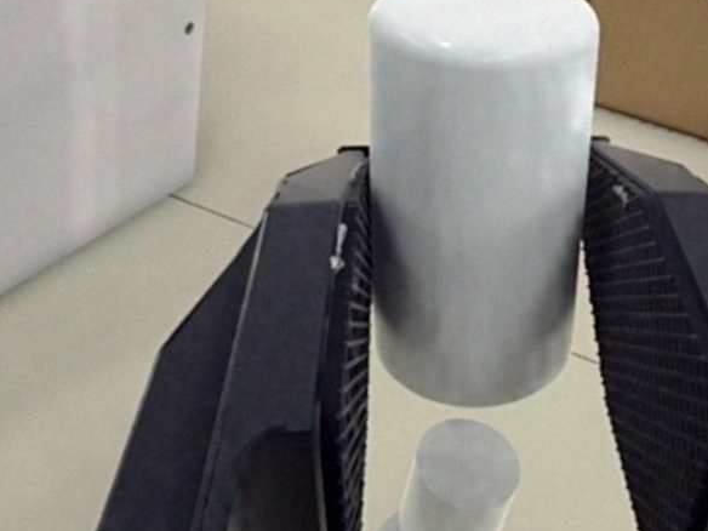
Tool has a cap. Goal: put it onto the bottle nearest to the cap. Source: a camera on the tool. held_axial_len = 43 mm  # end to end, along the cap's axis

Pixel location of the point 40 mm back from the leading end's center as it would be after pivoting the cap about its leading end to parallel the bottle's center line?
(560, 42)

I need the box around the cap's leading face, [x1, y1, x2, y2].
[373, 273, 572, 409]

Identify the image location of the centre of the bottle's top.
(469, 458)

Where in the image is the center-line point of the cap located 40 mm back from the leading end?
(483, 26)

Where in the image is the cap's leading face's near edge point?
(448, 407)

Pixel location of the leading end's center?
(473, 334)

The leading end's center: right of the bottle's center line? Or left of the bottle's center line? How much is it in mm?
left, 4.3 mm

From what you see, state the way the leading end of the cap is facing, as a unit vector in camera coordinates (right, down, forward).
[-0.03, 0.89, 0.46]

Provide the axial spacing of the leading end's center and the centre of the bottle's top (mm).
21.6 mm

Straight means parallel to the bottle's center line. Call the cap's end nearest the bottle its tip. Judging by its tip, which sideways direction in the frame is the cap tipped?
Right

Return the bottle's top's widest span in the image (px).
108 px

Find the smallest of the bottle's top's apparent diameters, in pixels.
87 px

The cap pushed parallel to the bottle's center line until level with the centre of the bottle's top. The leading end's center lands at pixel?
(438, 451)

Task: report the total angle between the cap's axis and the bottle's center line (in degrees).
11 deg
